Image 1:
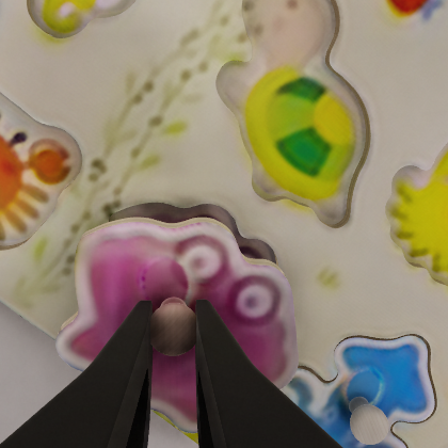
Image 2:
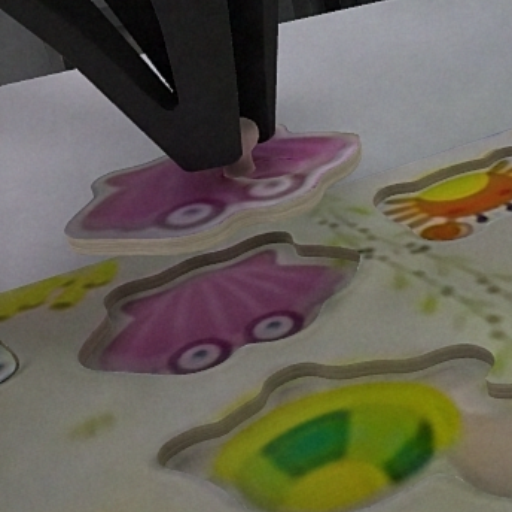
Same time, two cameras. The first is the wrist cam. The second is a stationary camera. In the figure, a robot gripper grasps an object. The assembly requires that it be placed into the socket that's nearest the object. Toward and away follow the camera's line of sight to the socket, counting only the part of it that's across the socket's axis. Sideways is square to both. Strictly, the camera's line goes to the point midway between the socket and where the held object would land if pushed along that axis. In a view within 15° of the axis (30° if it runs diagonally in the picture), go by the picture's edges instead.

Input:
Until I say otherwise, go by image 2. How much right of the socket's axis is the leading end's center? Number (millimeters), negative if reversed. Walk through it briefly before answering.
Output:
Leading end at (224, 190), socket at (226, 298)
Gap along the axis ≈ 27.1 mm
Pushed straight in, it lands at (253, 292)
Its miss has a component of 27.1 px right
Scale that way ≈ 4.39 px/mm
Offset = 27.1 / 4.39 = 6.2 mm
=> 6.2
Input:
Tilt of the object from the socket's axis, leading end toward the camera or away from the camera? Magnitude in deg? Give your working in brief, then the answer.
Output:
If it were straight, the object would be seen about 69° from end-on
It's seen about 69° from end-on
Its tail end leans 69 - 69 = 0°
=> 0 degrees
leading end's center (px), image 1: (181, 315)
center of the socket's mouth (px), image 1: (190, 284)
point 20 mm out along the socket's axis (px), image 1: (193, 318)
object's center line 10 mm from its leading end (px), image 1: (182, 338)
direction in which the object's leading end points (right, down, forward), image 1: [-0.06, -0.16, 0.99]
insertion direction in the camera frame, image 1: [-0.05, -0.16, 0.99]
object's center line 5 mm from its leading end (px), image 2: (218, 169)
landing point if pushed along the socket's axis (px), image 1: (179, 269)
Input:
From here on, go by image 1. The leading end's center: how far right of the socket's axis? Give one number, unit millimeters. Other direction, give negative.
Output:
-3.0
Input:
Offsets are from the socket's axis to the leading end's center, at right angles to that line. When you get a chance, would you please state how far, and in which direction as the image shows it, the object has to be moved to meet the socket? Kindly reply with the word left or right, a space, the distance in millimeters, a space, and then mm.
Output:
right 3.0 mm
